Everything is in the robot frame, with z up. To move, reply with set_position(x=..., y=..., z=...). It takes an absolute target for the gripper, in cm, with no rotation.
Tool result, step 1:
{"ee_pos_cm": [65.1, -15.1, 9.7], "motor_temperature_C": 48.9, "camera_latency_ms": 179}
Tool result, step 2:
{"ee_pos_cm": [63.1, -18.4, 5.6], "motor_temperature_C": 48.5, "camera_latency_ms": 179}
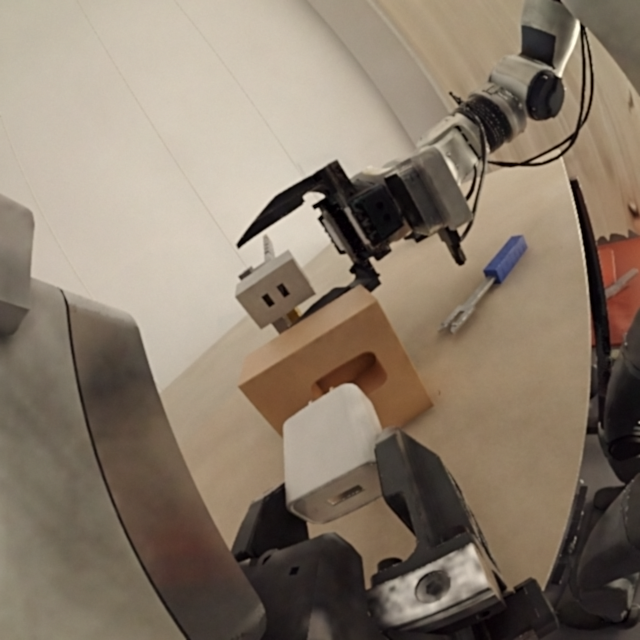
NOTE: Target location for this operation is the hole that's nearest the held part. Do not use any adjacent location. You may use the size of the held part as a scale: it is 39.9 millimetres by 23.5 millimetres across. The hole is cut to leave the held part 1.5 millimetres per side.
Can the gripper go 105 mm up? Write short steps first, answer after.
Now at [63.1, -18.4, 5.6]
Move by [0.0, 0.0, 10.5]
x: 63.1 + 0.0 = 63.1
y: -18.4 + 0.0 = -18.4
z: 5.6 + 10.5 = 16.1
Answer: set_position(x=63.1, y=-18.4, z=16.1)
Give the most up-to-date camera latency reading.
179 ms
